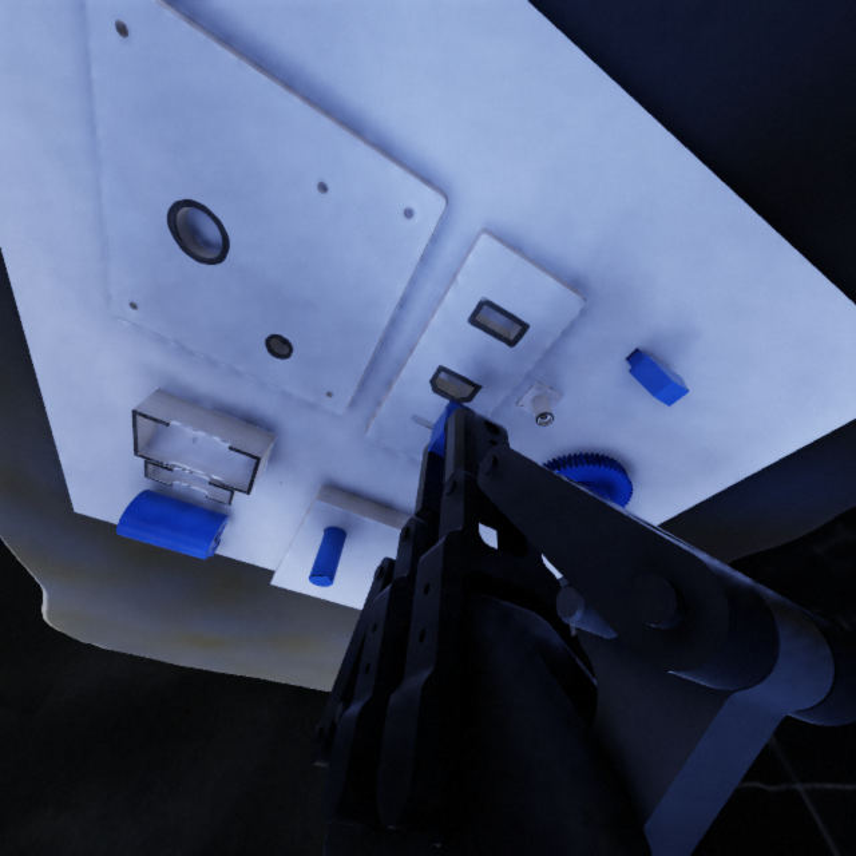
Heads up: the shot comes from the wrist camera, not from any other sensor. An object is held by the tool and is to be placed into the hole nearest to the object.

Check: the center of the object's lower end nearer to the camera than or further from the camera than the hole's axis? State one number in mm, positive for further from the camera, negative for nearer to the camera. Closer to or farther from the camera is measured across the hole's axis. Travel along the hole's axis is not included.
3
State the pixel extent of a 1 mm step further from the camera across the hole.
1.7
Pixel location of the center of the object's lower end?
(462, 413)
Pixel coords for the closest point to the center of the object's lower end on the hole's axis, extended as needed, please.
(452, 407)
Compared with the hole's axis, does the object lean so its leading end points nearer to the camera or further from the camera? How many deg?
further, 3°
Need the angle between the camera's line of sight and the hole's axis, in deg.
34°
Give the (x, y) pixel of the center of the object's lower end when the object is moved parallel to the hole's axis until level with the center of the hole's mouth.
(462, 392)
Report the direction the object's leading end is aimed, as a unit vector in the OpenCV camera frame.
[0.14, -0.61, 0.78]
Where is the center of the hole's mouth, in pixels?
(453, 387)
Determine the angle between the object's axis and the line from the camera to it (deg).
35°
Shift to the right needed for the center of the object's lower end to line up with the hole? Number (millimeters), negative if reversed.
-4
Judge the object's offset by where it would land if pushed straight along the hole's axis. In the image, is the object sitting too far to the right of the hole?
Yes
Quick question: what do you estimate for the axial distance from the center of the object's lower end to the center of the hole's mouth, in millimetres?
16 mm
